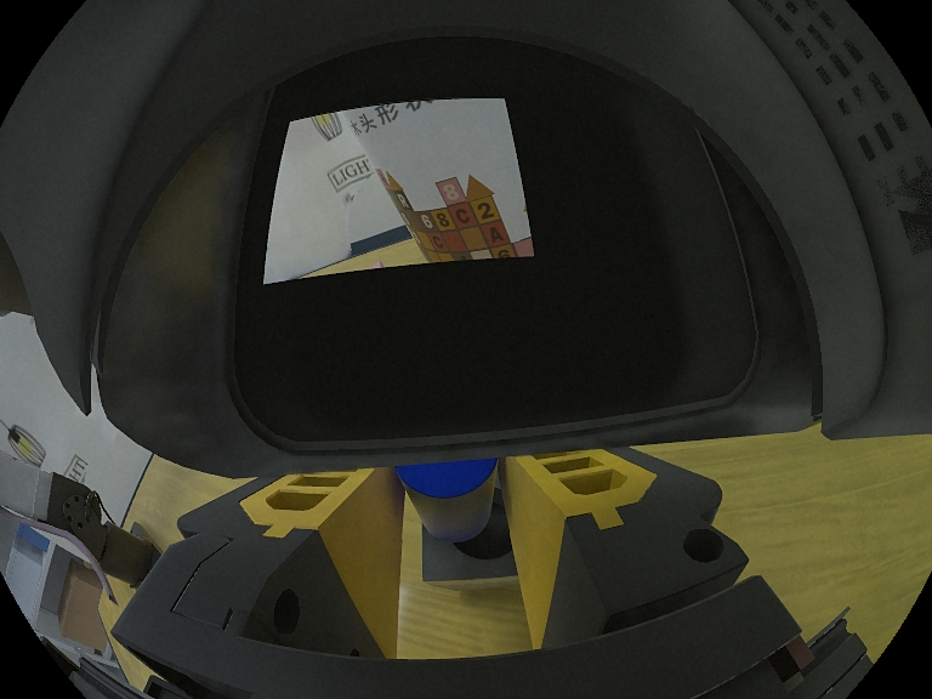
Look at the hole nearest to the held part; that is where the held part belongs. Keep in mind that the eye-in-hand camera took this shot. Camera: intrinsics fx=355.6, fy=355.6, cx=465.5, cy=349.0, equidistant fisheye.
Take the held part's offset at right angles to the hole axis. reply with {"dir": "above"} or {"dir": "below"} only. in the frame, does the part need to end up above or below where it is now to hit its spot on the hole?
{"dir": "below"}

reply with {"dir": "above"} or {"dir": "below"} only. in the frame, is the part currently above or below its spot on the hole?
{"dir": "above"}

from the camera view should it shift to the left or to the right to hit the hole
to the right

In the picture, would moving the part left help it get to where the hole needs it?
No

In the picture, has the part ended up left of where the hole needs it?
Yes
